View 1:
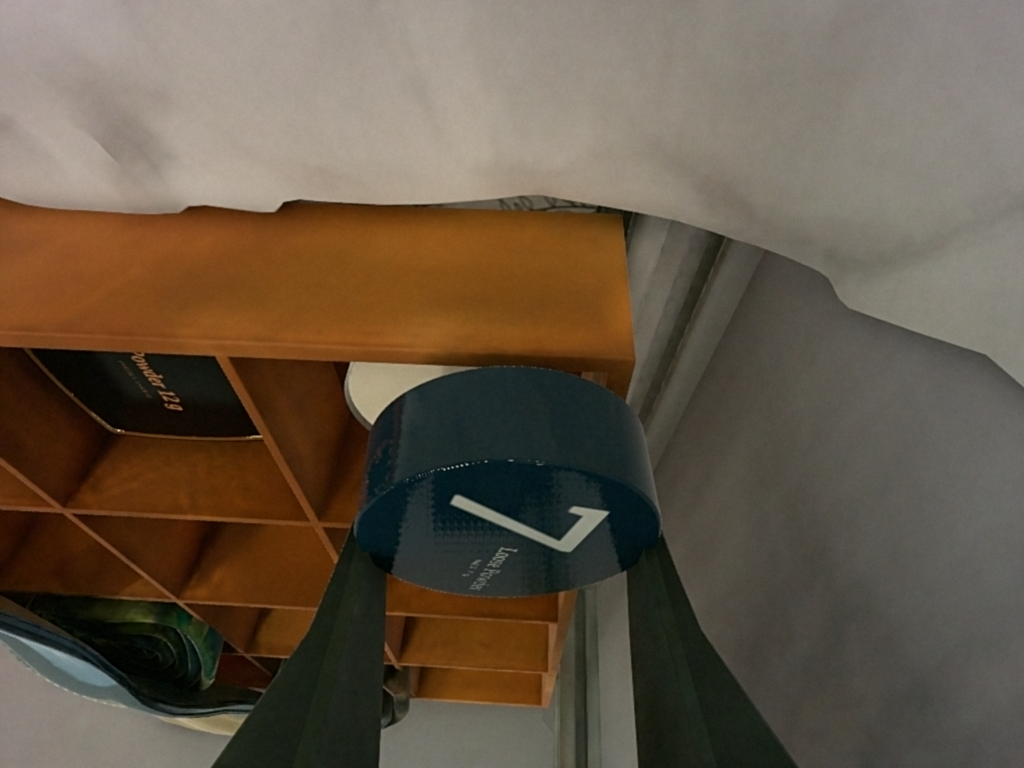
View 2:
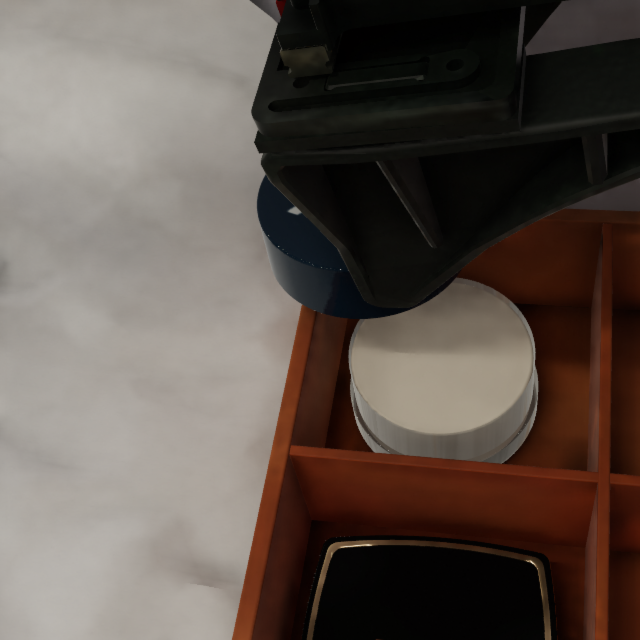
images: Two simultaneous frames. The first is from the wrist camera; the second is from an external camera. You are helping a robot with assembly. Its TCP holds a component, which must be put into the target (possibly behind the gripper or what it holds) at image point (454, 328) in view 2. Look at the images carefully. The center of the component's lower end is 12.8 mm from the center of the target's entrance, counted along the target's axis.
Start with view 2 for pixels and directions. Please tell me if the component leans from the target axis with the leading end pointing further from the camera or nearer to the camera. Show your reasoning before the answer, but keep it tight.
If it were straight, the component would be seen about 39° from end-on
It's seen about 44° from end-on
Its tail end leans 44 - 39 = 5° further from the camera, so its leading end points nearer to the camera
Answer: nearer
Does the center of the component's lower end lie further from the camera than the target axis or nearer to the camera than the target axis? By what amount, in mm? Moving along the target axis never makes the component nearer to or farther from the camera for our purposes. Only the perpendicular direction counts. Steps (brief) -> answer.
View 2: leading end at (368, 240), target at (454, 328)
View 1: leading end at (507, 455), target at (434, 463)
Let g be the gap along the axis, d the offset away from view 2's camera, and s the offset to the right in view 2
s ≈ -21.5 mm
In view 2 it looks 26.6 mm out along the axis: 0.56 g + 0.83 d + 0.05 s = 26.6
In view 1 it looks -3.8 mm out along the axis: 0.86 g - 0.19 d + 0.47 s = -3.8
Solving: g = 12.8 mm, d = 24.7 mm
Answer: further, 24.7 mm
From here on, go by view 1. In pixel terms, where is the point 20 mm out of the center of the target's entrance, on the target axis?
(422, 534)
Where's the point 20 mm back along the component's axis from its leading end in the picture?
(508, 543)
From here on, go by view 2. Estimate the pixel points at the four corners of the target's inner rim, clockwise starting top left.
(336, 211), (604, 222), (599, 472), (289, 445)
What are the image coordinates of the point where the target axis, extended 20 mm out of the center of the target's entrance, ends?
(452, 287)
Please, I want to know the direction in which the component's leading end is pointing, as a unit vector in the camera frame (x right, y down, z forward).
[0.14, 0.63, 0.77]
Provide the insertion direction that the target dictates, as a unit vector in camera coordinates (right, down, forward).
[0.13, 0.56, 0.82]
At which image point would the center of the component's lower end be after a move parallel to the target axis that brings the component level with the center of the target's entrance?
(373, 267)
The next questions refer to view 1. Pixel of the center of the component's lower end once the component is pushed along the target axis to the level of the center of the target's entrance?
(510, 407)
